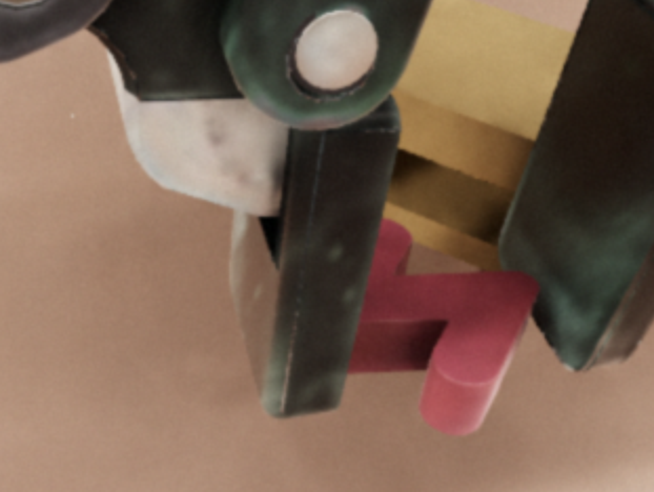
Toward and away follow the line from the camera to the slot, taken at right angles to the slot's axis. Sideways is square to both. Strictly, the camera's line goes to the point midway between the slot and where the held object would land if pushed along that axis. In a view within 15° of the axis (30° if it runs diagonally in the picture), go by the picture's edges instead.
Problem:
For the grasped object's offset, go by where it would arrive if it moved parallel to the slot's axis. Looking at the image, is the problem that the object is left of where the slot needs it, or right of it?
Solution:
It's right of it.

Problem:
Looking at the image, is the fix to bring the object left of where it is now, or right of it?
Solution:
The fix is to bring it left.

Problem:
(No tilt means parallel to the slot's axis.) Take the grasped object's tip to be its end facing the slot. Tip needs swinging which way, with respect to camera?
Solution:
Toward the camera.

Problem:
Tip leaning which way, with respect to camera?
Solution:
Away from the camera.

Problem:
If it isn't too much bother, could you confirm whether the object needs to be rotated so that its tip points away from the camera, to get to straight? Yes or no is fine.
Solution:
No

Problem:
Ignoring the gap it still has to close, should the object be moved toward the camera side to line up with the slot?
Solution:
Yes

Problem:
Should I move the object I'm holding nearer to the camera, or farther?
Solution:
I should move it nearer.
